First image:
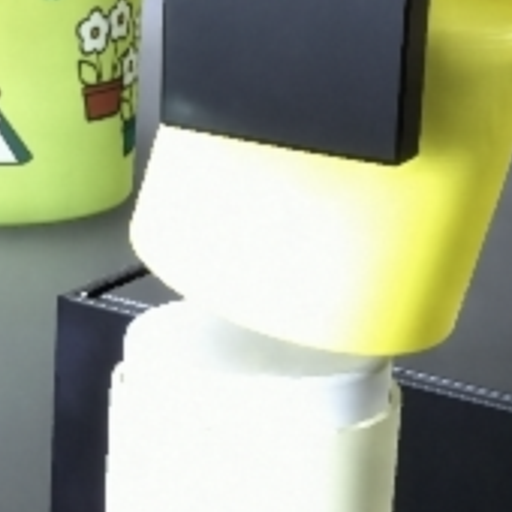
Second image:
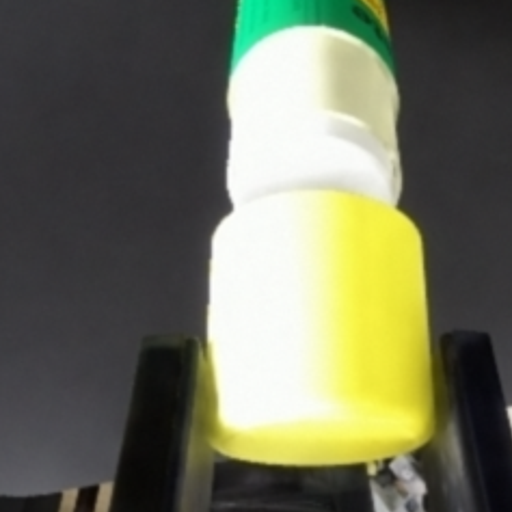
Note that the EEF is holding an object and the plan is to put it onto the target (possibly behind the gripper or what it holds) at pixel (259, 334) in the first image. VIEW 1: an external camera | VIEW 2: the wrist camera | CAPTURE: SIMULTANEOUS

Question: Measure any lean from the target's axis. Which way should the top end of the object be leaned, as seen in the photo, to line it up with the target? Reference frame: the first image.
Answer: Left

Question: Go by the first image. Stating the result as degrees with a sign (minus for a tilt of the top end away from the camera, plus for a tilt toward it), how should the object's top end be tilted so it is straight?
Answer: -5.4°

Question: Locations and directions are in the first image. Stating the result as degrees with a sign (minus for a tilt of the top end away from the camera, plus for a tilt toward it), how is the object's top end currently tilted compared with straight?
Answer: +5.4°

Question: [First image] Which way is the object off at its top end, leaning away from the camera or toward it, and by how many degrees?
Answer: Toward the camera, 5.4°

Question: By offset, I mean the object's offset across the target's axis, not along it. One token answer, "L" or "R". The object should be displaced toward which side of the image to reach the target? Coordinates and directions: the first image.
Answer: L

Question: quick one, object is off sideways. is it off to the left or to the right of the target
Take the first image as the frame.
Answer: to the right

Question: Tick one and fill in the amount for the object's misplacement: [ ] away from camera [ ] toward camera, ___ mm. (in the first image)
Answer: Toward camera, 1 mm

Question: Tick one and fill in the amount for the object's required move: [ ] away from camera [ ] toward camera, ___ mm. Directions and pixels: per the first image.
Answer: Away from camera, 1 mm
